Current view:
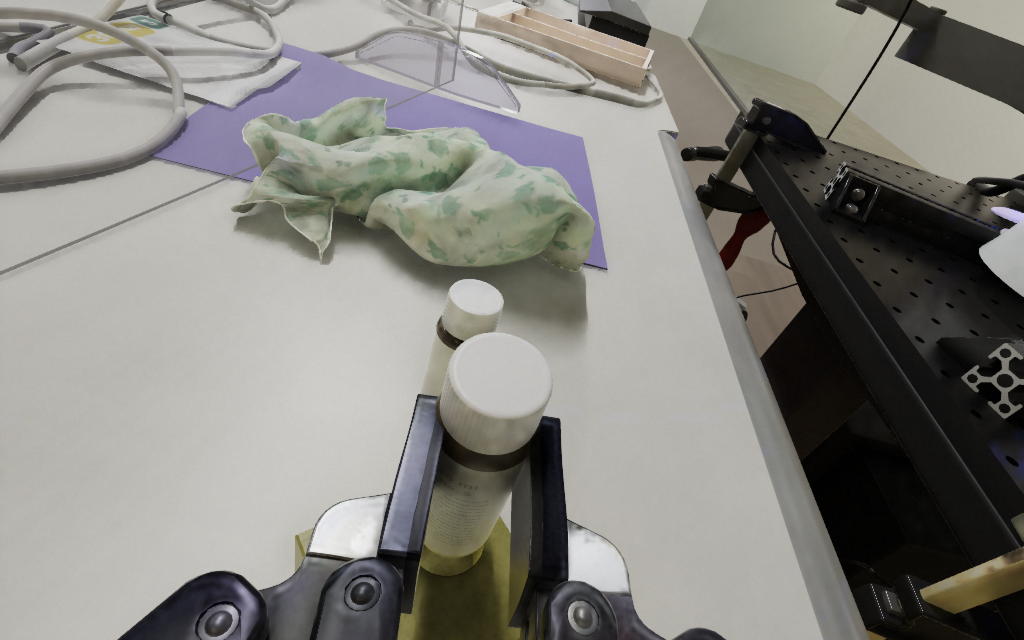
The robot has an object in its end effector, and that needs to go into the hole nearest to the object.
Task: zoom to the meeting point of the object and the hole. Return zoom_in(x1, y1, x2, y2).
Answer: zoom_in(270, 240, 670, 640)
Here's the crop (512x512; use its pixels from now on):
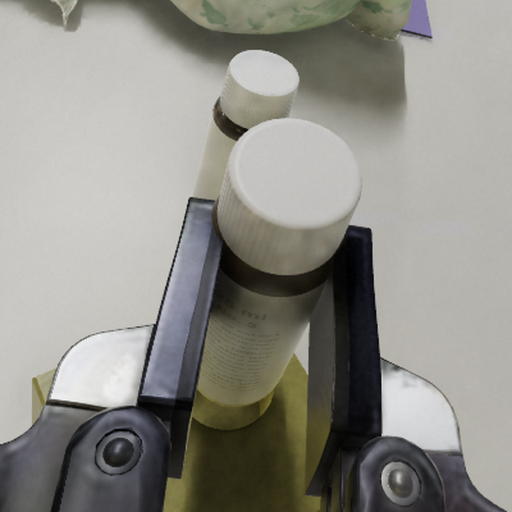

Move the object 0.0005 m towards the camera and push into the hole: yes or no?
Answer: No. Tilt the object's top 8 degrees away from the camera, pivoting on its bottom. Then make that move, and guide it straight in.
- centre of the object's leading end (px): [234, 357]
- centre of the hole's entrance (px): [225, 377]
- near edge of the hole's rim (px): [206, 425]
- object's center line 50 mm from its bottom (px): [268, 256]
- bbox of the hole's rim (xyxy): [174, 330, 274, 429]
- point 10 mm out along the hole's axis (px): [233, 358]
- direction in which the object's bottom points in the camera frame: [-0.21, 0.65, 0.73]
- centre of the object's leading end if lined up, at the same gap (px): [233, 358]
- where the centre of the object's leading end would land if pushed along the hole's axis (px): [227, 375]
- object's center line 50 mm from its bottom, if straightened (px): [286, 230]
